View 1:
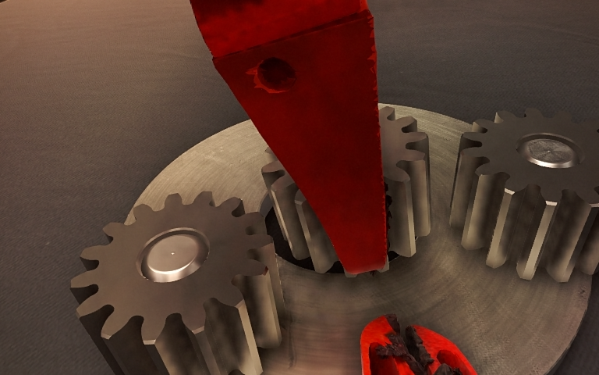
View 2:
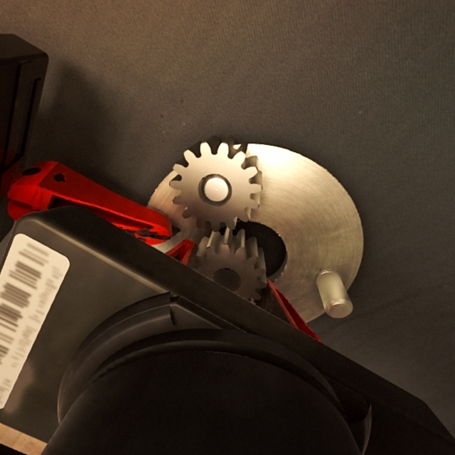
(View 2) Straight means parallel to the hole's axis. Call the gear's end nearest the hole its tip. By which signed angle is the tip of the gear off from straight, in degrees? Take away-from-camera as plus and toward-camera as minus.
+7°

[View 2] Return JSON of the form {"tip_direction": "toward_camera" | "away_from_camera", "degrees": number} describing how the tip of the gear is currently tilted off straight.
{"tip_direction": "away_from_camera", "degrees": 7}

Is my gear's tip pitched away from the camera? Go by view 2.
Yes.

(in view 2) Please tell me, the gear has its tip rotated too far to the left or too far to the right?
Too far to the left.

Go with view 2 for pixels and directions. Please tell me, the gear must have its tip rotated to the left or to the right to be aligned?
To the right.

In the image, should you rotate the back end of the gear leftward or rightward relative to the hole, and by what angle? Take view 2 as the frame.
Leftward, 2°

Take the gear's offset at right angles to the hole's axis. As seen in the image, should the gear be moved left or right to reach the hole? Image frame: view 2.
Right
